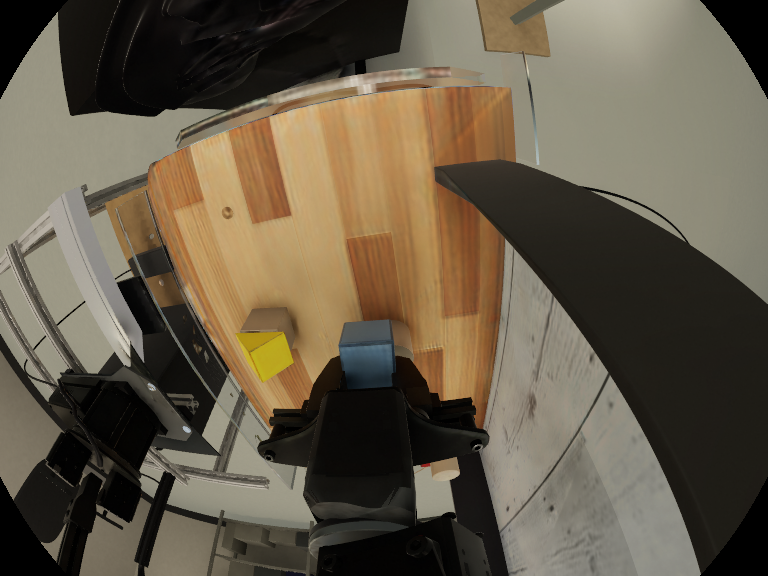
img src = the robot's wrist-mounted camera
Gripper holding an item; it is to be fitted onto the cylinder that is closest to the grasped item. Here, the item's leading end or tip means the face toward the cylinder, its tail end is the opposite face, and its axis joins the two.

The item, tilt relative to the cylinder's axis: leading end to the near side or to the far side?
far side
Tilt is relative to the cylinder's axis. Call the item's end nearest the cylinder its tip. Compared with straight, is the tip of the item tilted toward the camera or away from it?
The tip is tilted 13° away from the camera.
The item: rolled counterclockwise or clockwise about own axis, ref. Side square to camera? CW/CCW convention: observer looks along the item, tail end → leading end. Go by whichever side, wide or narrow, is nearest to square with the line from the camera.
counterclockwise
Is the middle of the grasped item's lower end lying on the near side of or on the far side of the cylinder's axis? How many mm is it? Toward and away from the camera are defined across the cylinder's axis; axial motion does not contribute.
near side, 15.0 mm
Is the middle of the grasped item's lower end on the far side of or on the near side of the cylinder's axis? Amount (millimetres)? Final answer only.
near side, 15.0 mm
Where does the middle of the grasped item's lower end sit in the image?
(371, 364)
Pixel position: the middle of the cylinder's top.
(393, 360)
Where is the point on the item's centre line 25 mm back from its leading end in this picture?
(371, 387)
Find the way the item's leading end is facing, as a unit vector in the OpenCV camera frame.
[-0.03, -0.30, 0.95]
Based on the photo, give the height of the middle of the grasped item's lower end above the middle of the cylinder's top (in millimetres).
17.5 mm
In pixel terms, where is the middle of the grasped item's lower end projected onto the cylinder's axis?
(395, 378)
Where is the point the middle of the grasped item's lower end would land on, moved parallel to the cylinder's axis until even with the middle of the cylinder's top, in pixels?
(371, 345)
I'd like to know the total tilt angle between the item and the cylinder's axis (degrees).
13°
